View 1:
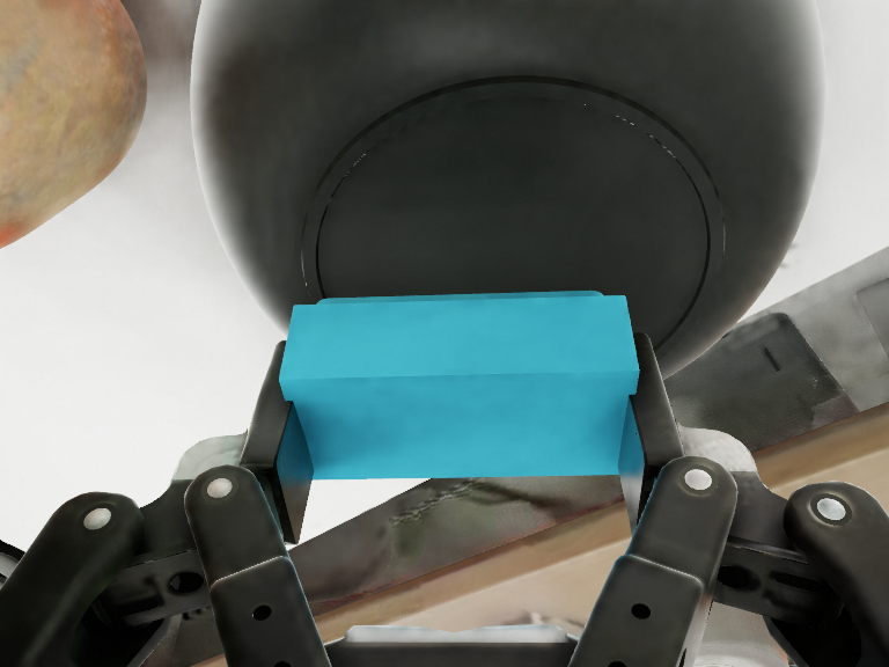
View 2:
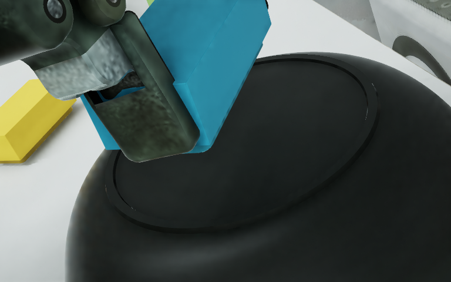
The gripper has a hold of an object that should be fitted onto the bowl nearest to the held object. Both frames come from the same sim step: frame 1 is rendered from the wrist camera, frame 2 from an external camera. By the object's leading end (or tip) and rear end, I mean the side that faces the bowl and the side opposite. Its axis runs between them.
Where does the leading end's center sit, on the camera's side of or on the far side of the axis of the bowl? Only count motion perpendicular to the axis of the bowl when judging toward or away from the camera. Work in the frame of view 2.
Camera's side
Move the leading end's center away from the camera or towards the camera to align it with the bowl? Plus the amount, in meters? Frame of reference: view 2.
Away, 0.0094 m
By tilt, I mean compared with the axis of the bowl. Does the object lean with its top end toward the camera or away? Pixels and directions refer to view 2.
toward
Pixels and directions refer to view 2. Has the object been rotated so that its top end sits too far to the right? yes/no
yes
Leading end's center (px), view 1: (461, 339)
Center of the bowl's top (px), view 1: (510, 271)
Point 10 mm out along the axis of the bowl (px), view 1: (512, 300)
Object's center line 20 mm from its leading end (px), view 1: (460, 414)
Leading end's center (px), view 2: (200, 94)
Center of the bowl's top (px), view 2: (236, 130)
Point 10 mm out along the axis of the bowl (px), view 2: (226, 106)
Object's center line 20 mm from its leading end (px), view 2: (179, 37)
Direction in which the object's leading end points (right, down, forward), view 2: [0.29, 0.79, 0.55]
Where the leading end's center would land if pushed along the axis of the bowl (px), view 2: (224, 151)
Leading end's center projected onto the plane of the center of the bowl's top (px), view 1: (461, 270)
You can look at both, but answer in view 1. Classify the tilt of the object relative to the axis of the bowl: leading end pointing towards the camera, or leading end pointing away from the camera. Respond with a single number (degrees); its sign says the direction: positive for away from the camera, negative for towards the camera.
-2.3
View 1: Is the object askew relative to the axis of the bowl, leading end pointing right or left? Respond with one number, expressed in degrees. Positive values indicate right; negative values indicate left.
0.5
